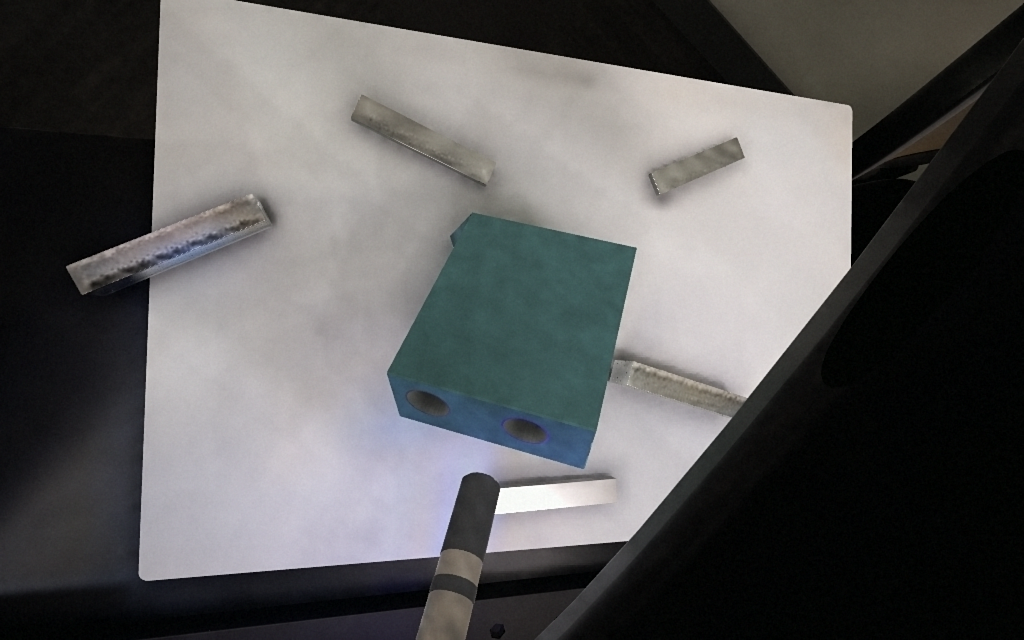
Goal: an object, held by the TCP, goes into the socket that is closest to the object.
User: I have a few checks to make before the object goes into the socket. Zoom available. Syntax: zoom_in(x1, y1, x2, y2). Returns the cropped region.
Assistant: zoom_in(380, 360, 650, 630)
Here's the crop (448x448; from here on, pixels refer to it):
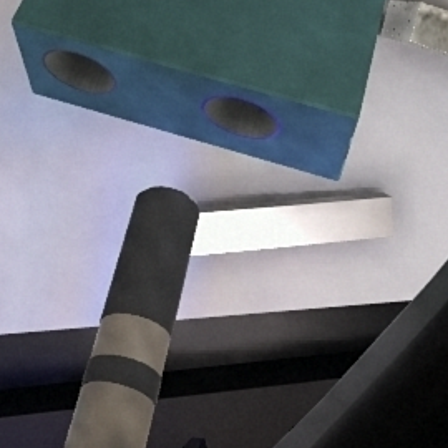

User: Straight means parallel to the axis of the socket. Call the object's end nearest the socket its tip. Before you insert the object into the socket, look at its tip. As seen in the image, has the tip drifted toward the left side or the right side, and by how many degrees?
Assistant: The left side, 4 degrees

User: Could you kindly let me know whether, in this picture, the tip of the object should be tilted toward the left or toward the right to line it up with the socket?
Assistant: The tip should be tilted toward the right.
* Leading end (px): [168, 202]
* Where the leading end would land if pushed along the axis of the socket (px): [200, 110]
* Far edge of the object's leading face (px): [164, 219]
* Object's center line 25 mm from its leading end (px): [120, 388]

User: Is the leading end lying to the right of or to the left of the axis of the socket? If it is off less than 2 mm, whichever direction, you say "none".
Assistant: Left

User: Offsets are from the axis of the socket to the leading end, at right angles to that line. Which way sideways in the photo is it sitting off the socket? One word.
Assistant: left

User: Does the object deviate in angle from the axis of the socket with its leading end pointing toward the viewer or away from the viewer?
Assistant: Away

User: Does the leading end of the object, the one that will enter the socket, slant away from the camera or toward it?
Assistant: away
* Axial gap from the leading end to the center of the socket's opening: 14.7 mm
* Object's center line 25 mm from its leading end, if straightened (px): [102, 393]
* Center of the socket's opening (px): [240, 117]

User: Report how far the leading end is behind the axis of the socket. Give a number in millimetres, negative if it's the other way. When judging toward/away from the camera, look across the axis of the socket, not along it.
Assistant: 2.1

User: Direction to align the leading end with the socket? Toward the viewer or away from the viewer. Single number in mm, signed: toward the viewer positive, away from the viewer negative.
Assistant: 2.1
